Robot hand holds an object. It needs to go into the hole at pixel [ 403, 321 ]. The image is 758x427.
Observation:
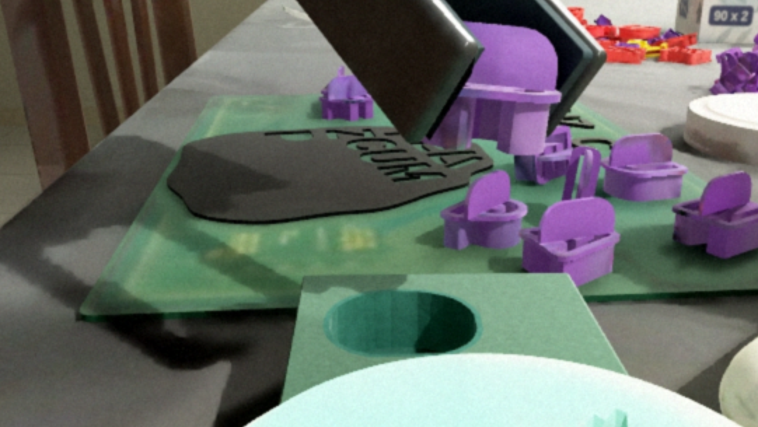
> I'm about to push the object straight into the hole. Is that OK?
No. Swing the object's rear end 5 degrees left and 5 degrees toward the camera, pivoting on its bottom. Shift the object 14.2 mm left and 10.3 mm toward the camera. Then push it straight in.
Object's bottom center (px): (478, 142)
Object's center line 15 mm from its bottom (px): (488, 66)
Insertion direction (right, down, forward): [-0.01, 0.95, 0.33]
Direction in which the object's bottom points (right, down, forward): [-0.09, 0.97, 0.24]
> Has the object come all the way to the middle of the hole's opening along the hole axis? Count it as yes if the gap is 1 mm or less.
No
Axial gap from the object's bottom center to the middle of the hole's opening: 34.8 mm
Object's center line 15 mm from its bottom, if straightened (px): (481, 66)
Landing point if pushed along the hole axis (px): (472, 301)
